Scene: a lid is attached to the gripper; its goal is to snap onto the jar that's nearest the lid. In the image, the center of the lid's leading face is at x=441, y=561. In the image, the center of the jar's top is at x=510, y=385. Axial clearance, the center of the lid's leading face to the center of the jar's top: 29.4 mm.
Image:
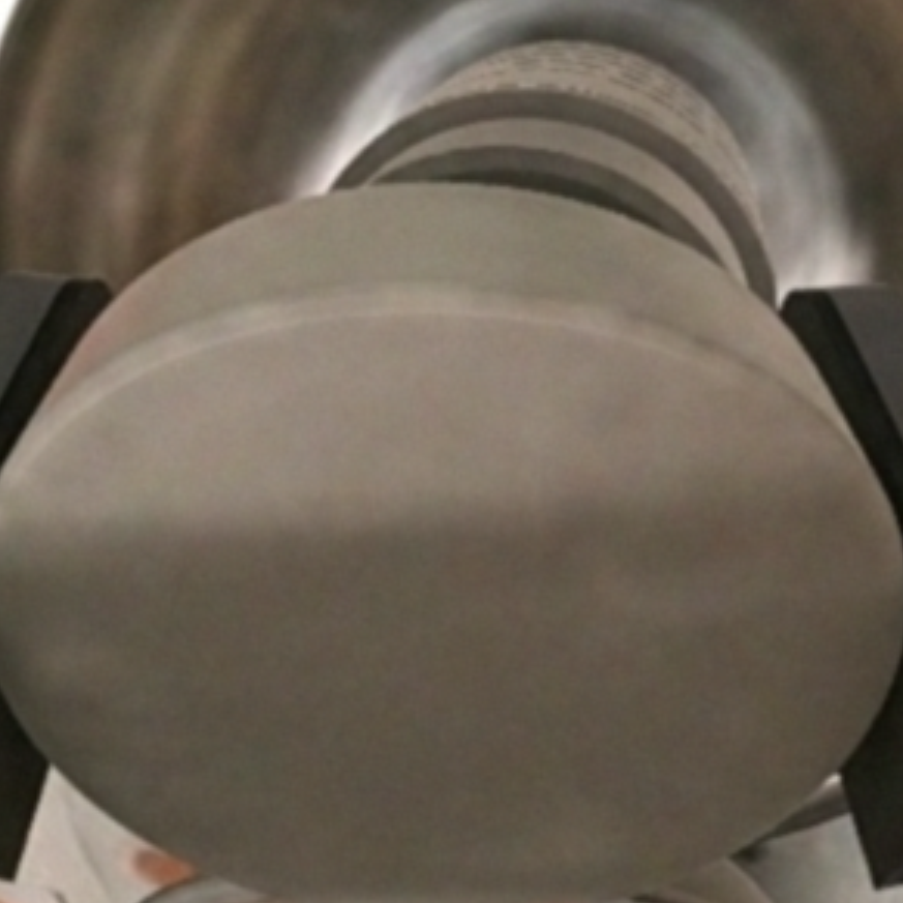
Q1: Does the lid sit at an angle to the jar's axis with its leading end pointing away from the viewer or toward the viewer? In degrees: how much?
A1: 3 deg toward
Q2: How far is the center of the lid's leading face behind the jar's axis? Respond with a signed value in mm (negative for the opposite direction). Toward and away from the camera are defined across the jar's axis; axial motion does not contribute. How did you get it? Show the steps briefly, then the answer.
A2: Leading end at x=441, y=561, jar at x=510, y=385
Gap along the axis ≈ 29.4 mm
Pushed straight on, it lands at x=515, y=366
Its miss has a component of 19.4 px toward the viewer
Scale that way ≈ 10.24 px/mm
Offset = 19.4 / 10.24 = 1.9 mm
Answer: -1.9
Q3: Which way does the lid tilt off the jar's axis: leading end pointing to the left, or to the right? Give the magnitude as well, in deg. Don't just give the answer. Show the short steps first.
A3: Leading end at x=441, y=561
10 mm back along its center line: x=439, y=678
If it were straight, that would be at x=402, y=662
The difference has a component of 40.7 px to the right
At about 18.59 px/mm, that's 40.7 / 18.59 = 2.2 mm
Its rear end leans asin(2.2 / 10) = 13° that way, so its leading end points to the left
Answer: 13 deg left
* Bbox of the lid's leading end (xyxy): [39, 179, 846, 796]
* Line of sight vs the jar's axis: 28 deg
